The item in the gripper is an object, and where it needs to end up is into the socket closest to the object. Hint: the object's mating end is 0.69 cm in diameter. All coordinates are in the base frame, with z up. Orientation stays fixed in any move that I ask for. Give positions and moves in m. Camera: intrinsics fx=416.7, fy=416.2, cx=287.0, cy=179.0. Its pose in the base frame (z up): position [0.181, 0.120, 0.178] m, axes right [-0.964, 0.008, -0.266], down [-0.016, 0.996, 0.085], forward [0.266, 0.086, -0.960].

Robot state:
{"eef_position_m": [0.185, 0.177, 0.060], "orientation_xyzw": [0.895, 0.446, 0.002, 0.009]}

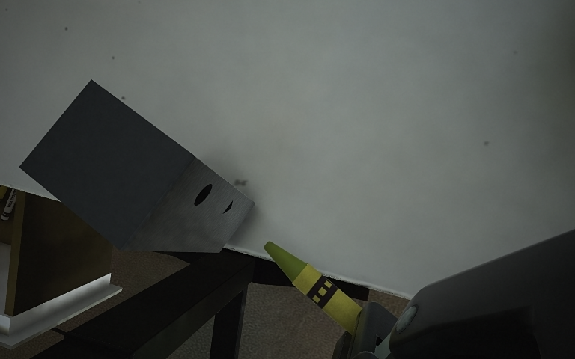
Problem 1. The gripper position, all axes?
[0.185, 0.177, 0.060]

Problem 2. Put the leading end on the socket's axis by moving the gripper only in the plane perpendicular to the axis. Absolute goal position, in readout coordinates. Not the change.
[0.183, 0.174, 0.069]

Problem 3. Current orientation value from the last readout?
[0.895, 0.446, 0.002, 0.009]

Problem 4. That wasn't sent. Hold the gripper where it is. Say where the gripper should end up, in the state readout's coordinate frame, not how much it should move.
[0.185, 0.177, 0.060]
